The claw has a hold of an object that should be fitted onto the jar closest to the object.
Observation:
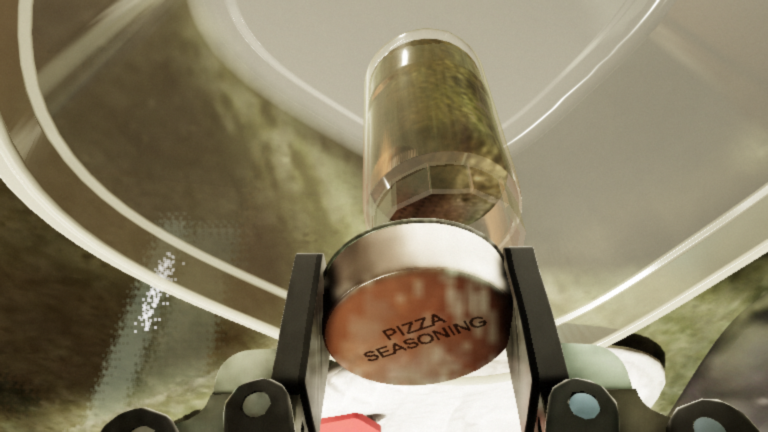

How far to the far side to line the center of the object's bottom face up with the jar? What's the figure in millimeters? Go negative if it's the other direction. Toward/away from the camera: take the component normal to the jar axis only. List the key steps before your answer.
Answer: Leading end at [414, 284], jar at [448, 248]
Gap along the axis ≈ 6.7 mm
Pushed straight on, it lands at [412, 264]
Its miss has a component of 12.0 px to the far side
Scale that way ≈ 2.86 px/mm
Offset = 12.0 / 2.86 = 4.2 mm
So: -4.2
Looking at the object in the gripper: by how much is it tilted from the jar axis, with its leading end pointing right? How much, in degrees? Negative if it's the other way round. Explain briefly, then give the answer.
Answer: Leading end at [414, 284]
10 mm back along its center line: [418, 317]
If it were straight, that would be at [417, 317]
The difference has a component of 0.8 px right
At about 4.4 px/mm, that's 0.8 / 4.4 = 0.2 mm
Its back end leans asin(0.2 / 10) = 1° that way, so its leading end points left
So: -1
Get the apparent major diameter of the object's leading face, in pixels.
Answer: 187
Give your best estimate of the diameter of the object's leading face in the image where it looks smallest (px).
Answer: 124
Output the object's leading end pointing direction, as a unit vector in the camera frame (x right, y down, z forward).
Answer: [-0.04, -0.67, 0.74]
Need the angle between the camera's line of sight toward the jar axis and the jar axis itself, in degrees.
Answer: 45
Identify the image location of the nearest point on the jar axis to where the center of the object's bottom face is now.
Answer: [451, 268]
